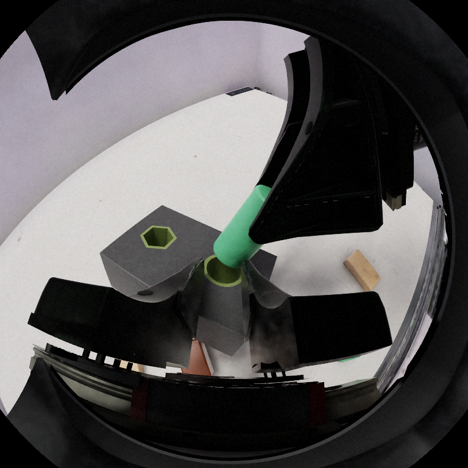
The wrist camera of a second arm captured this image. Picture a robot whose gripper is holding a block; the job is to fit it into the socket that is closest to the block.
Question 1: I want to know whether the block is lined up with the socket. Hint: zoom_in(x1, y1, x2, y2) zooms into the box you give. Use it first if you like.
zoom_in(170, 210, 280, 320)
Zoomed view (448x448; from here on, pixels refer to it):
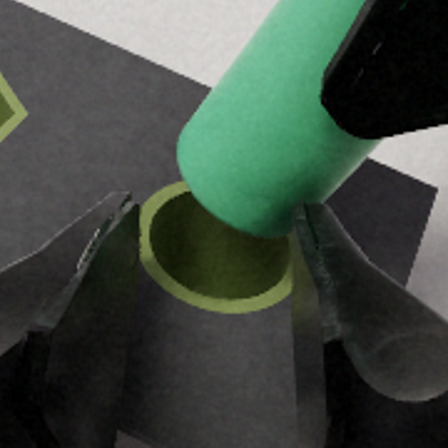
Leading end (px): [241, 178]
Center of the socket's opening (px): [220, 241]
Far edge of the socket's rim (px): [235, 192]
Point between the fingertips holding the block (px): [318, 3]
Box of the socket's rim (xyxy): [149, 189, 290, 300]
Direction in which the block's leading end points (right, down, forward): [-0.51, 0.64, 0.57]
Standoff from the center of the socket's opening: 18.8 mm
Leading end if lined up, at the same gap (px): [238, 183]
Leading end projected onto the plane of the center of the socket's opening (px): [222, 236]
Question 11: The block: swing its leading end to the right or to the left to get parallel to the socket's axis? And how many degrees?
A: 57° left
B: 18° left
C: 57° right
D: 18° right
D
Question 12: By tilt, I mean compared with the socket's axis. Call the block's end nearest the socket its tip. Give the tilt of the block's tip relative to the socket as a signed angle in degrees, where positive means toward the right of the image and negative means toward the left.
-18°
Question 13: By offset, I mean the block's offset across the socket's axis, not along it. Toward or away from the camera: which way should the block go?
Toward the camera
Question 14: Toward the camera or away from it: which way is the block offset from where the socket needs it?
Away
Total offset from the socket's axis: 1.5 mm
